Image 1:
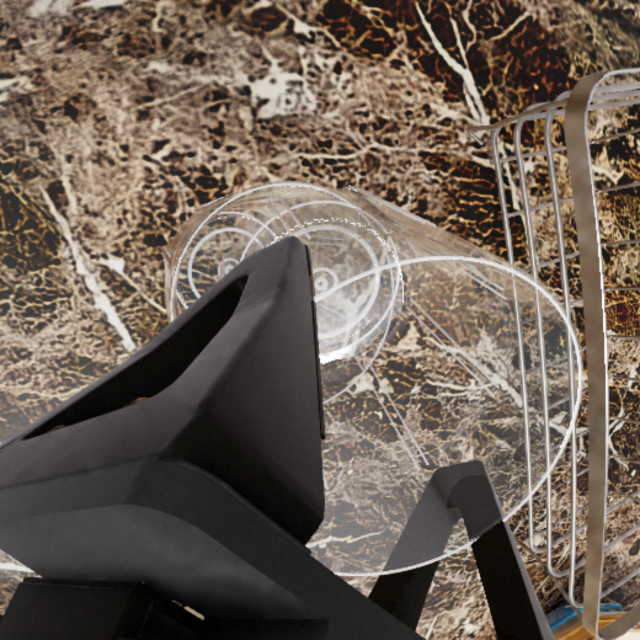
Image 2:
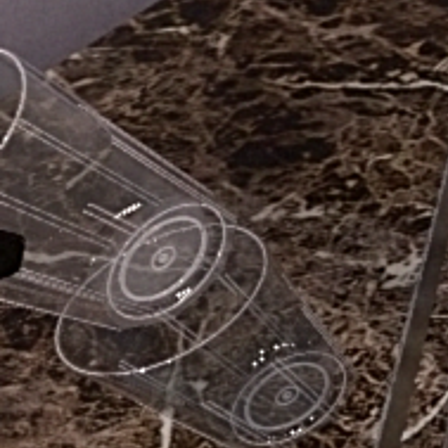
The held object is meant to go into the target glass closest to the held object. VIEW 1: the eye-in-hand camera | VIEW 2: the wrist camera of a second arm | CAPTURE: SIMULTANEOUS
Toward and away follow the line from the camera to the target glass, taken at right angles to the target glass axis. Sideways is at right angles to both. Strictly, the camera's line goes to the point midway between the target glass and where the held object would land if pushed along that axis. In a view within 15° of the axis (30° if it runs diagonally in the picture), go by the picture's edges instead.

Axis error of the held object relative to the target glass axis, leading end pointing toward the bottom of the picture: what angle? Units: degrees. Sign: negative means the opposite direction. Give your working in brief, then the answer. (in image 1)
Leading end at (319, 281)
50 mm back along its center line: (363, 354)
If it were straight, that would be at (390, 310)
The difference has a component of 51.3 px toward the bottom of the picture
At about 3.86 px/mm, that's 51.3 / 3.86 = 13.3 mm
Its tail end leans asin(13.3 / 50) = 15° that way, so its leading end points toward the top of the picture
=> -15
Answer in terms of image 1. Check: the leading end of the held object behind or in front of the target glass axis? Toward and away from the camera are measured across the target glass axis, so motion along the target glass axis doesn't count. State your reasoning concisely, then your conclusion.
Image 1: leading end at (319, 281), target glass at (288, 302)
Image 2: leading end at (167, 259), target glass at (164, 294)
Let g be the gap along the axis, d the offset away from image 1's camera, and s the offset downward in image 1
s ≈ -10.9 mm
In image 1 it looks 5.6 mm out along the axis: 0.37 g + 0.93 d + 0.06 s = 5.6
In image 2 it looks 10.4 mm out along the axis: 0.82 g - 0.57 d - 0.03 s = 10.4
Solving: g = 13.3 mm, d = 1.4 mm
=> behind
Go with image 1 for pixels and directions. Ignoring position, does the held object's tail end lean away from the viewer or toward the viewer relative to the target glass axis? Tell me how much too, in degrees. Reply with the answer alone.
toward, 1°
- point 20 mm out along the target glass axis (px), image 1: (309, 313)
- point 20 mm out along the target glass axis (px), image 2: (129, 265)
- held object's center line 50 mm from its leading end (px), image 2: (39, 202)
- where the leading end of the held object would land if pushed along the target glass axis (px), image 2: (189, 278)
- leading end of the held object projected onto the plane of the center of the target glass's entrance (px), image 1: (305, 275)
